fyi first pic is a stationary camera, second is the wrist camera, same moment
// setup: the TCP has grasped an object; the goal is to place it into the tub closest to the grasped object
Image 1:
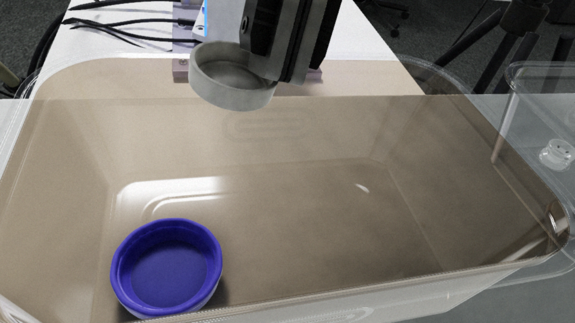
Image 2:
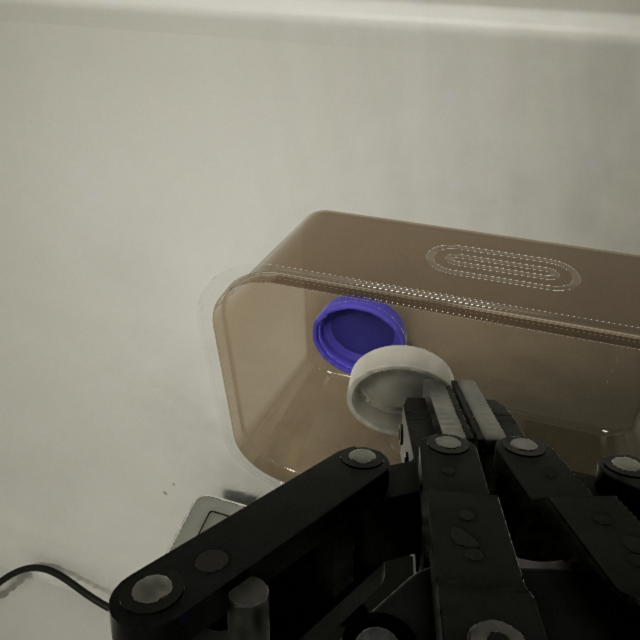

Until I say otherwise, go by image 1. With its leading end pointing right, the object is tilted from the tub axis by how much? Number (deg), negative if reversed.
-10

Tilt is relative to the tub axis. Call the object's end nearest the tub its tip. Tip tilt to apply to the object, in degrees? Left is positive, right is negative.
-10°

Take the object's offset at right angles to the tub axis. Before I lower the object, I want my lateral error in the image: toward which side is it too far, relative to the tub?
The left.

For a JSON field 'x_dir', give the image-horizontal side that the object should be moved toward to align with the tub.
right

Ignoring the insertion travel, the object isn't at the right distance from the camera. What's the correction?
Bring it closer to the camera.

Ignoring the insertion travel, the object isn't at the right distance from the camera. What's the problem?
It's too far from the camera.

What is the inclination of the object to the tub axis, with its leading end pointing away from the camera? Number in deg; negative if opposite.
-1

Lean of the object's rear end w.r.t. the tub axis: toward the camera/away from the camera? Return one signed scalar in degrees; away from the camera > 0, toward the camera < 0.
1
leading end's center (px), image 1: (231, 85)
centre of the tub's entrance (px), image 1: (295, 139)
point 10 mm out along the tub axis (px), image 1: (300, 115)
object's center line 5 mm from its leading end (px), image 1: (234, 73)
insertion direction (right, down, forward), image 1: [-0.14, 0.70, 0.70]
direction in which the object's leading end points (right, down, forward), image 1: [-0.31, 0.68, 0.67]
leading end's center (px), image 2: (401, 380)
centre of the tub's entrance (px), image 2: (452, 441)
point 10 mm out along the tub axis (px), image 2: (448, 466)
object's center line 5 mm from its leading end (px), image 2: (400, 393)
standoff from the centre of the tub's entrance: 3.3 mm
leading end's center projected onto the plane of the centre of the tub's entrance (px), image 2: (403, 373)
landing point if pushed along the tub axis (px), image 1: (230, 92)
